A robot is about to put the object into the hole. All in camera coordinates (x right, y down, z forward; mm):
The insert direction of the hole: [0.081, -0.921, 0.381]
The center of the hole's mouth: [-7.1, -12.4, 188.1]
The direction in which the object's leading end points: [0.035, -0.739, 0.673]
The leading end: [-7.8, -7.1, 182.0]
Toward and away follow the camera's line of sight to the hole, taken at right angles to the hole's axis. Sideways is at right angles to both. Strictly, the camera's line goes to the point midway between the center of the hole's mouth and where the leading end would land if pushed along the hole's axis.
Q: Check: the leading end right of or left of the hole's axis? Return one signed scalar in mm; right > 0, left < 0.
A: -0.4
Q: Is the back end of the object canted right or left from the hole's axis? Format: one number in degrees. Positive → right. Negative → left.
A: 1
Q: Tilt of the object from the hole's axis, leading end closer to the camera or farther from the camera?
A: farther
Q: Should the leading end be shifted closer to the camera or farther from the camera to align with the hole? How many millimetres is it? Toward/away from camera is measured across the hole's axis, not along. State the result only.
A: farther, 3.5 mm
